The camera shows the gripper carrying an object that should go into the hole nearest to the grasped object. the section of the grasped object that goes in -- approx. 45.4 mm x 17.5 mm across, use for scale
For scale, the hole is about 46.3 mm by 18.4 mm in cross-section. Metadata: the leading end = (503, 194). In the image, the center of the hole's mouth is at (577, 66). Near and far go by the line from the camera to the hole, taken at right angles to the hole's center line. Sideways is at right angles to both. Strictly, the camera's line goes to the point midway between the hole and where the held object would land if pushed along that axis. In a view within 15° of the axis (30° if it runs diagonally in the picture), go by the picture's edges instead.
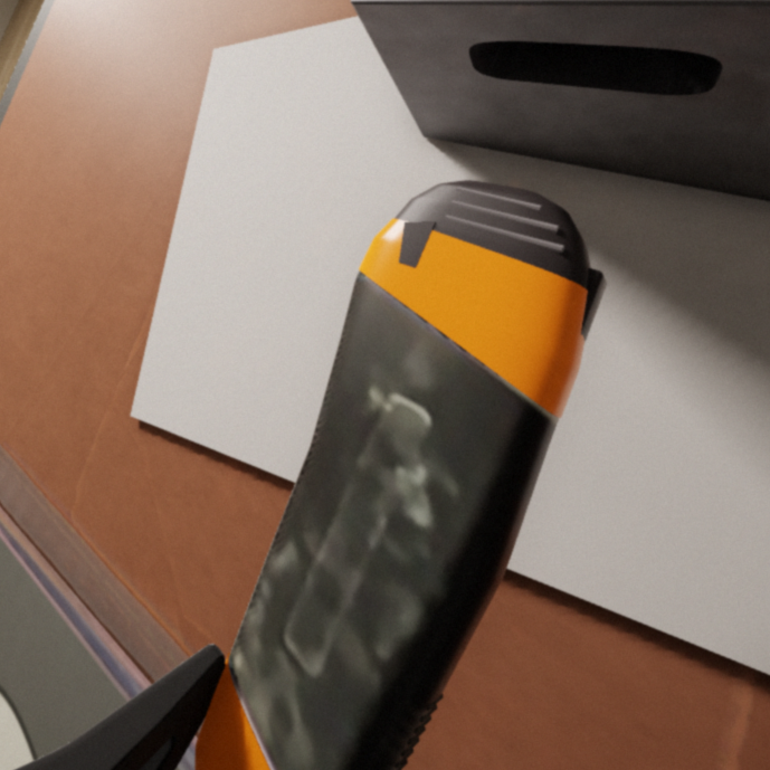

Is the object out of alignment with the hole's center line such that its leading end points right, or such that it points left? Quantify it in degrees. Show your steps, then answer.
Leading end at (503, 194)
50 mm back along its center line: (418, 403)
If it were straight, that would be at (416, 401)
The difference has a component of 2.4 px right
At about 5.36 px/mm, that's 2.4 / 5.36 = 0.4 mm
Its tail end leans asin(0.4 / 50) = 0° that way
So: 0°
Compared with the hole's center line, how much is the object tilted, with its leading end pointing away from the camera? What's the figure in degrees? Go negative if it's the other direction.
1
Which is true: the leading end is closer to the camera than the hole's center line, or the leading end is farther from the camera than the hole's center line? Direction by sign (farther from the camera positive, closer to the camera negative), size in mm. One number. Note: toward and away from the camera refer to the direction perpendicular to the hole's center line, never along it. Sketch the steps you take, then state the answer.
Leading end at (503, 194), hole at (577, 66)
Gap along the axis ≈ 35.1 mm
Pushed straight in, it lands at (561, 56)
Its miss has a component of 8.2 px closer to the camera
Scale that way ≈ 2.45 px/mm
Offset = 8.2 / 2.45 = 3.3 mm
So: -3.3
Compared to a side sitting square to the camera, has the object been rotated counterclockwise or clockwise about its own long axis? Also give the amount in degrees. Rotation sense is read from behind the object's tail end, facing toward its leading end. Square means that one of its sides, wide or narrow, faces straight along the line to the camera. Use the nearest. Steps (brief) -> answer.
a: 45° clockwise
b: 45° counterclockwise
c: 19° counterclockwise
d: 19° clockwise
Across its leading end, its midline runs from (449, 184) to (567, 206)
Square to the camera, that would run from (447, 178) to (566, 212)
So it's rolled about 19° counterclockwise
So: c
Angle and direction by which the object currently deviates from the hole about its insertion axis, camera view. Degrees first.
8° counterclockwise
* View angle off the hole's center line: 60°
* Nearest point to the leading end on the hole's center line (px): (520, 203)
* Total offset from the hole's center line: 5.0 mm
